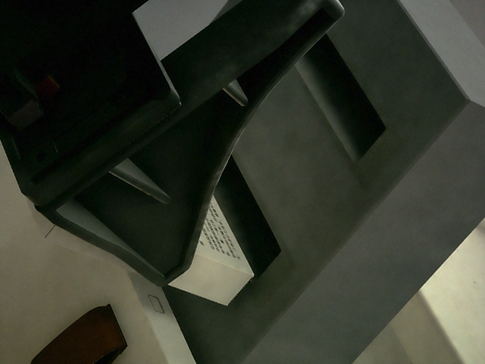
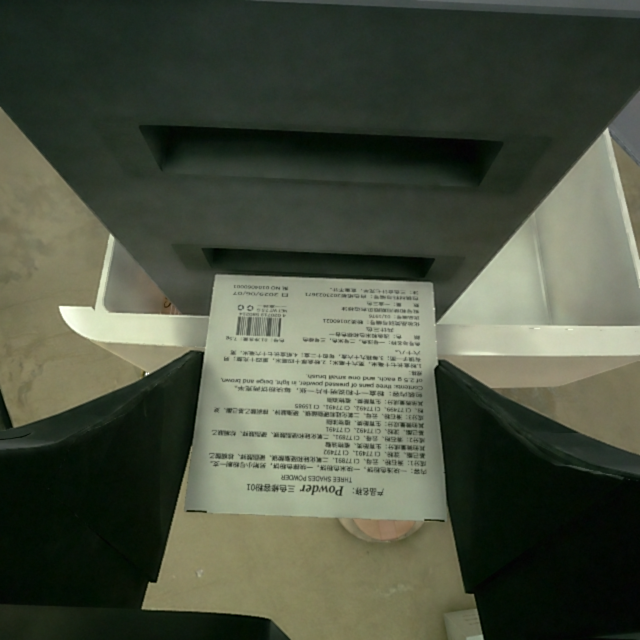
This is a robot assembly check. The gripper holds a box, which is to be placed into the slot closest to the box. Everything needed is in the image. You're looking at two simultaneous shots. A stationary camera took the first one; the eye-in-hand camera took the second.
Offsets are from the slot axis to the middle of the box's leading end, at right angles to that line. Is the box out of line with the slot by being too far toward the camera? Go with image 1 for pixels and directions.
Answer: No
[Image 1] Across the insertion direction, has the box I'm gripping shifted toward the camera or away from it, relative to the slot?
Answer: It has shifted away from the camera.
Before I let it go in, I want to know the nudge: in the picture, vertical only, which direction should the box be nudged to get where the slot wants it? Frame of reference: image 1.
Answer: Up
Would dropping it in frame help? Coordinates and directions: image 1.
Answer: No
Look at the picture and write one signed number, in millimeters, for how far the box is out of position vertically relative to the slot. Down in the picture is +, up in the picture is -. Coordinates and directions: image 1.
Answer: +11 mm
